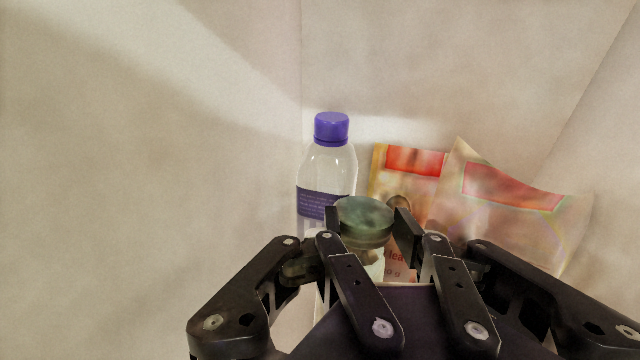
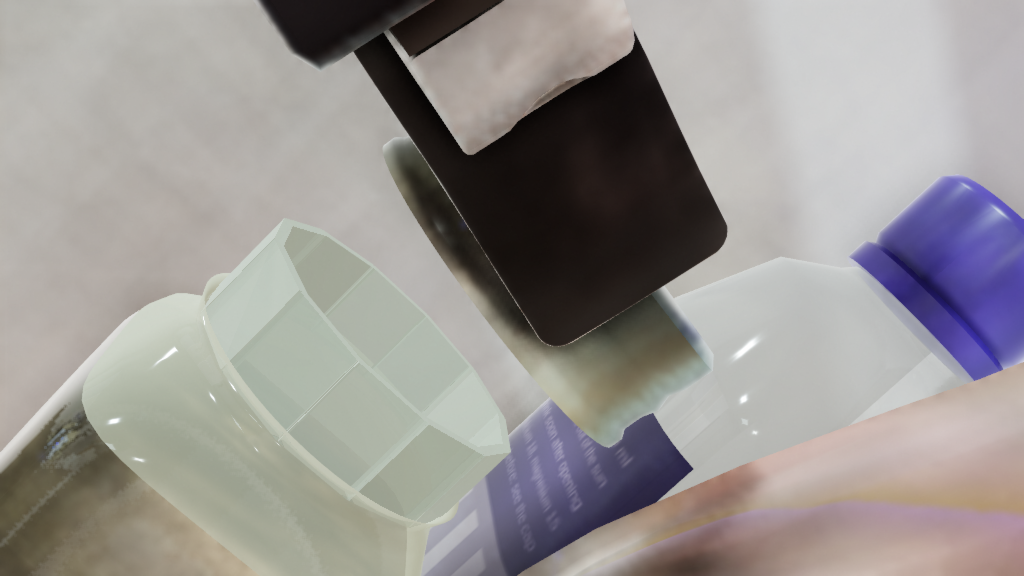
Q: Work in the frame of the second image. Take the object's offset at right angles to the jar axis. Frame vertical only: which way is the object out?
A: Toward the bottom
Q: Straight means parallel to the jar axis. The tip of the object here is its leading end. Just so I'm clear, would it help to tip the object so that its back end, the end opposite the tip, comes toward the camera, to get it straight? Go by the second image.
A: Yes
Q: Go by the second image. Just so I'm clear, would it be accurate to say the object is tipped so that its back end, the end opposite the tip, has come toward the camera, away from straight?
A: No
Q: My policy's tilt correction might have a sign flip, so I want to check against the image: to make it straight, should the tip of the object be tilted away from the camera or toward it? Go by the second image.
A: The tip should be tilted away from the camera.
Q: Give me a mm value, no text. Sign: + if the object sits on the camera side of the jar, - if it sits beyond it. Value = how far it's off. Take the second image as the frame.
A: -1.6
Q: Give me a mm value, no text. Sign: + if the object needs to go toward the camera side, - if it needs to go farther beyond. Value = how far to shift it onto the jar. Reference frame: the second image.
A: 1.6
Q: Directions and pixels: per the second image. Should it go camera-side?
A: Yes.
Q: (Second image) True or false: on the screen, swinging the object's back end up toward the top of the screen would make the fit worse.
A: False
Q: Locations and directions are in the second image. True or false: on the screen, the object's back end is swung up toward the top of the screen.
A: False
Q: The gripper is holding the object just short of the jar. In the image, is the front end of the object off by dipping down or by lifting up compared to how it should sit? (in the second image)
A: up
